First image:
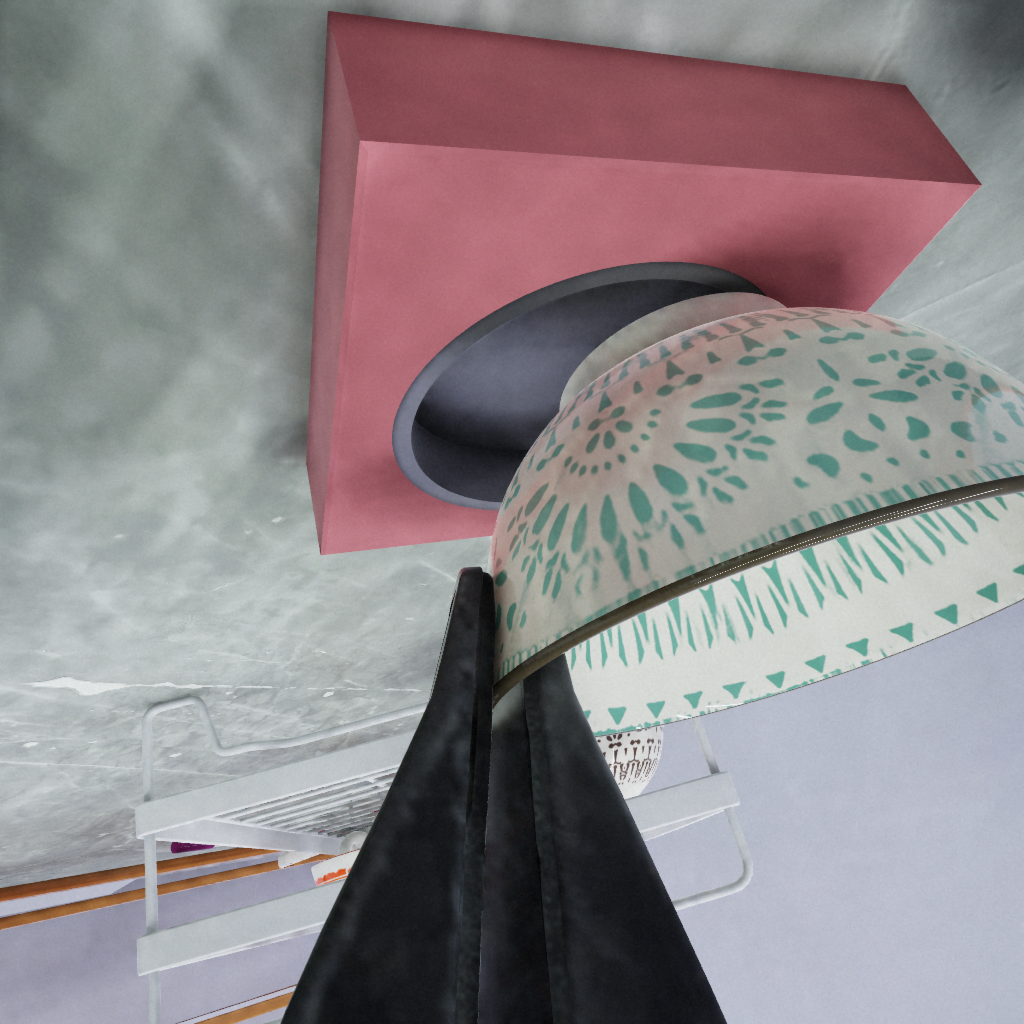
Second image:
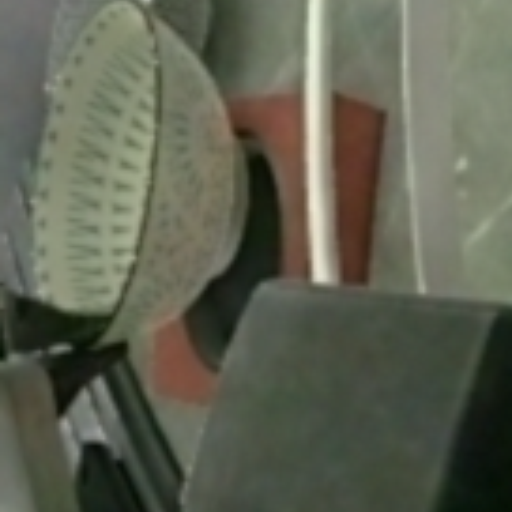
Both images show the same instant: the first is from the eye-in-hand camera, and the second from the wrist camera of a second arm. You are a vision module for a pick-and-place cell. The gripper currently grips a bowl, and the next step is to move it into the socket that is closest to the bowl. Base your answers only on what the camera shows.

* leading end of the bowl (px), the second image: (215, 204)
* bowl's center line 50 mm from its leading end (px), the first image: (763, 585)
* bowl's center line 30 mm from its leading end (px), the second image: (155, 188)
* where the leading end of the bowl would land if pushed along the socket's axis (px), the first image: (673, 374)
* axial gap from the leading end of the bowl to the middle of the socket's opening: 1.2 mm

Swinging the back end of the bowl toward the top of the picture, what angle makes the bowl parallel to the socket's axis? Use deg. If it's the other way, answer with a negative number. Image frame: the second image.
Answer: 0
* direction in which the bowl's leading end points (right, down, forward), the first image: [-0.24, -0.87, 0.43]
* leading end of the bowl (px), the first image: (675, 378)
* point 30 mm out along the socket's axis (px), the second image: (166, 236)
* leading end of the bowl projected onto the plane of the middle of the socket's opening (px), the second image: (217, 205)
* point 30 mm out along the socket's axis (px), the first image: (629, 528)

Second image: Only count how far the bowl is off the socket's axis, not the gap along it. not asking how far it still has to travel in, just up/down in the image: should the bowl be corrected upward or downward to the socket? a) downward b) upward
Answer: a

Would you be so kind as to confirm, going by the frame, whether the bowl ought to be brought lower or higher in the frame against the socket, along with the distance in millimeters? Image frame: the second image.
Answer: Lower, 15.3 mm
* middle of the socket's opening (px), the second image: (228, 251)
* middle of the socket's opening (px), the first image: (587, 412)

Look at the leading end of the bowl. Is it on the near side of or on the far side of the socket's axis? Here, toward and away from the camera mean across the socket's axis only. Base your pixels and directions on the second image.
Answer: far side

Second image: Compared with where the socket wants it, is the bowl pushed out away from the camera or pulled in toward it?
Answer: Pushed out

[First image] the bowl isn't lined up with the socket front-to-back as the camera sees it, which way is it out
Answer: forward, toward the camera
